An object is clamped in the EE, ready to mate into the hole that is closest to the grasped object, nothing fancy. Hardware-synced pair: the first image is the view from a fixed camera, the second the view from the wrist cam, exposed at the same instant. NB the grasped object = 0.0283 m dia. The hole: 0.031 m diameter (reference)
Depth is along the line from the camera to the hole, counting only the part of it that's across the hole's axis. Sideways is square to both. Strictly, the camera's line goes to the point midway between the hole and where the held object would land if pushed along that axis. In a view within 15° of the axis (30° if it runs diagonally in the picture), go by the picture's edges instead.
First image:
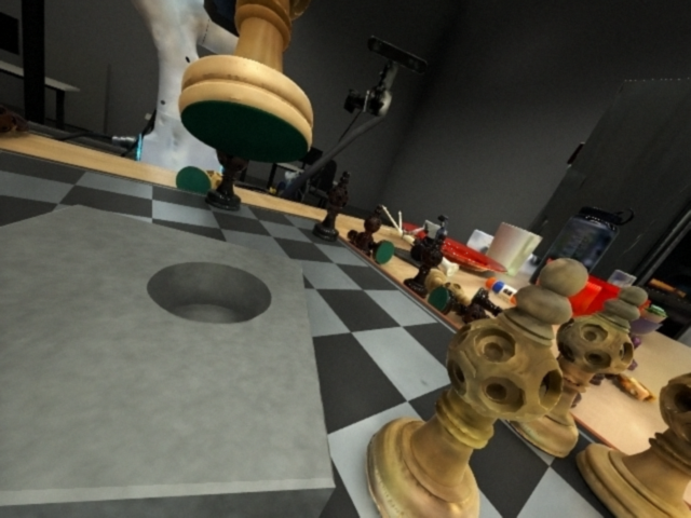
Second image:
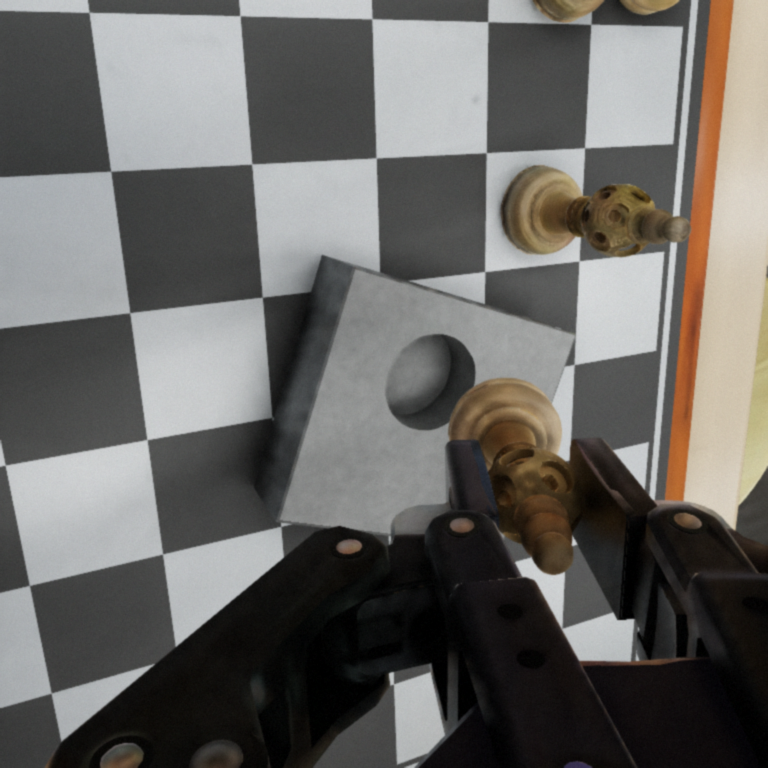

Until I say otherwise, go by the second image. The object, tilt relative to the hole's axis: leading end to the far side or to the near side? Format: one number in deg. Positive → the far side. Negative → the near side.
20

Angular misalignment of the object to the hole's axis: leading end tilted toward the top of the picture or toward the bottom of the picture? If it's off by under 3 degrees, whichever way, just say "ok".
up

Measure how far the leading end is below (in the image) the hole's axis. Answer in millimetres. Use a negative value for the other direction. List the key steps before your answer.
Leading end at x=501, y=426, hole at x=431, y=382
Gap along the axis ≈ 40.7 mm
Pushed straight in, it lands at x=431, y=384
Its miss has a component of 1.5 px toward the bottom of the picture
Scale that way ≈ 3.24 px/mm
Offset = 1.5 / 3.24 = 0.5 mm
=> 0.5
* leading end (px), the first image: x=249, y=140
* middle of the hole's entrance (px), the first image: x=216, y=288
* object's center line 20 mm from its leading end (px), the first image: x=258, y=56
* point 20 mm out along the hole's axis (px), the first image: x=232, y=222
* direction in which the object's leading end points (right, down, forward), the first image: [-0.10, 0.99, -0.02]
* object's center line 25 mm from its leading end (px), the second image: x=515, y=466
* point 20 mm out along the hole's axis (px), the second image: x=463, y=401
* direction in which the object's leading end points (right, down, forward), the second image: [0.02, -0.32, 0.95]
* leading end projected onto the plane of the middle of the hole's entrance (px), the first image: x=214, y=287

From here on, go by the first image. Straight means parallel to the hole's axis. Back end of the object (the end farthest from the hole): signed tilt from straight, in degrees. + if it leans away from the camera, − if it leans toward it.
24°

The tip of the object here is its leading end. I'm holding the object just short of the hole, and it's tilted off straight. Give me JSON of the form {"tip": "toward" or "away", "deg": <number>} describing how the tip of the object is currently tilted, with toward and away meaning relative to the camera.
{"tip": "toward", "deg": 24}

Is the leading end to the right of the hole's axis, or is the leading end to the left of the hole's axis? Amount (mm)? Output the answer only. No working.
left, 0.5 mm
